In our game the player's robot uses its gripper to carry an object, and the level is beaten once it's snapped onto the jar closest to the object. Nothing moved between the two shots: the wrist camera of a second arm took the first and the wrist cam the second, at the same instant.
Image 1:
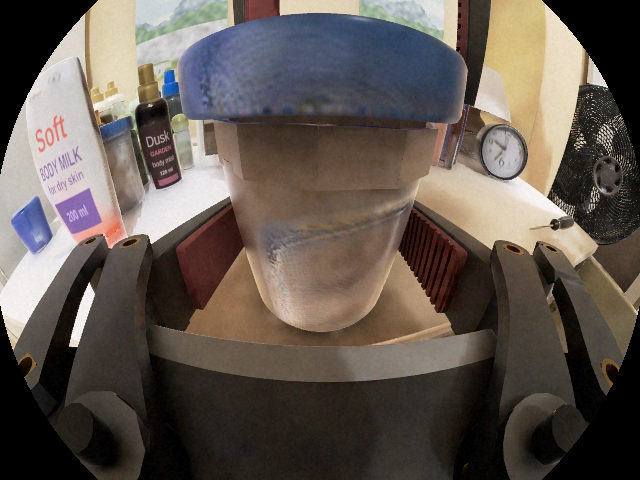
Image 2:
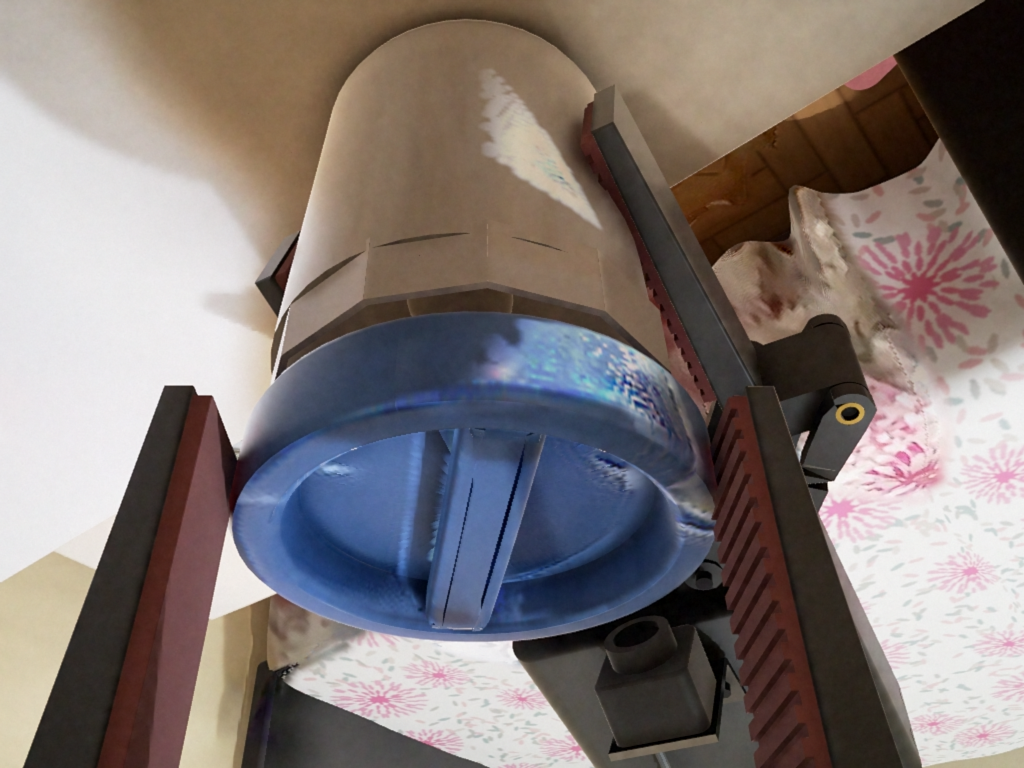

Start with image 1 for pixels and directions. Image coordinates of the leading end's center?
(322, 97)
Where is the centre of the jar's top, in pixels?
(326, 107)
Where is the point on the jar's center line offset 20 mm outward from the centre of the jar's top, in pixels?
(328, 54)
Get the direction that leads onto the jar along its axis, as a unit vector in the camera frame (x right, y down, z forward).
[-0.02, 0.78, 0.63]
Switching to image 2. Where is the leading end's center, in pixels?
(478, 466)
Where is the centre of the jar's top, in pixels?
(472, 432)
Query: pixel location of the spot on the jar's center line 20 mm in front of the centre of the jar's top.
(471, 523)
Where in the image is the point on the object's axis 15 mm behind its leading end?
(478, 535)
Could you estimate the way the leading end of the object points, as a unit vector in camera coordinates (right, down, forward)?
[-0.02, -0.78, 0.63]
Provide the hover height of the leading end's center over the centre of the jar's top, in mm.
3.9 mm
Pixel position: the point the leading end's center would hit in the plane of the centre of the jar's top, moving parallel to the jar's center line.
(478, 449)
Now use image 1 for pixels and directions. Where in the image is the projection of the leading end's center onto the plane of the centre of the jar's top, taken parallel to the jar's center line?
(321, 108)
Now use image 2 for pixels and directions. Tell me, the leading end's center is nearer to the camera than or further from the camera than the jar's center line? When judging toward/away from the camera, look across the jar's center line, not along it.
Further
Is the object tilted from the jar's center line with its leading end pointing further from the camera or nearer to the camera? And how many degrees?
Nearer, 1°
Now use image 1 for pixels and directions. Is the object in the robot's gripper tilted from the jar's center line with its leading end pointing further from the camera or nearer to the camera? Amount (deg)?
Further, 1°
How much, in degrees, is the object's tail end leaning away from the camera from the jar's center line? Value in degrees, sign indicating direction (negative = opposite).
-1
